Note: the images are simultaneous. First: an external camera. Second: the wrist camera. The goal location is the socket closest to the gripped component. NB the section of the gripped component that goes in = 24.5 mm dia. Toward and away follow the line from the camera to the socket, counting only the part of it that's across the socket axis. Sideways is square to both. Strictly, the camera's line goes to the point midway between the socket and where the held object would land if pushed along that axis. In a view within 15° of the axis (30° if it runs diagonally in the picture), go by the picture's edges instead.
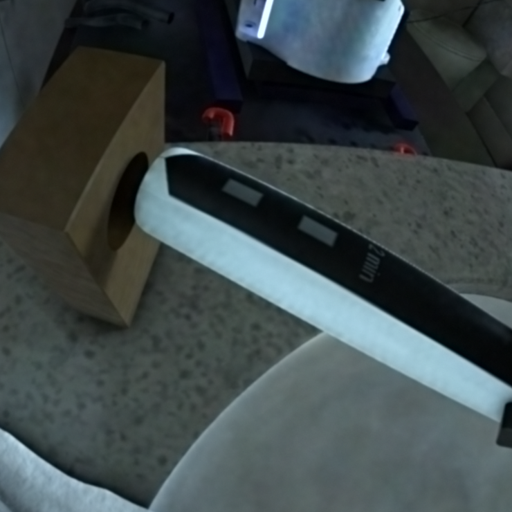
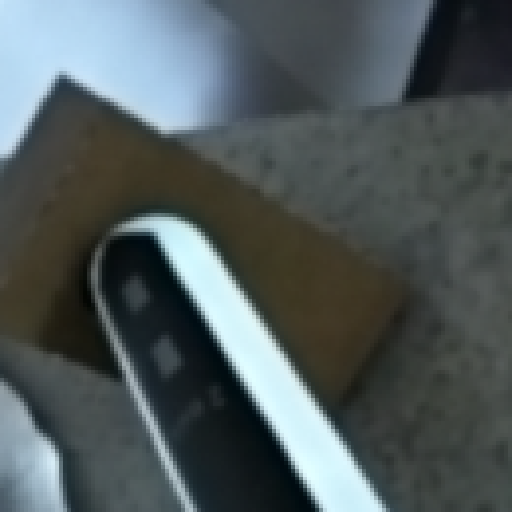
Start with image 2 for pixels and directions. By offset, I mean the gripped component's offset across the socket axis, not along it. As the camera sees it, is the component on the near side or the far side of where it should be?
the near side
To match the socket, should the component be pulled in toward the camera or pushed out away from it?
Pushed out
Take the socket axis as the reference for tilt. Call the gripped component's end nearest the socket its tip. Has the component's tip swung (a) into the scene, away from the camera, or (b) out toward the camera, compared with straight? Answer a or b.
a
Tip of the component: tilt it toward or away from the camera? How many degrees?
Toward, 2°
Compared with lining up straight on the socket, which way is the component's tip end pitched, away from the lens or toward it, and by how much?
Away from the lens, 2°
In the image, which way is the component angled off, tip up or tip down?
Tip up
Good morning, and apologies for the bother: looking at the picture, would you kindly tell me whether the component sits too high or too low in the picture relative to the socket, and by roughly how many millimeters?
Too high, by 2.2 mm
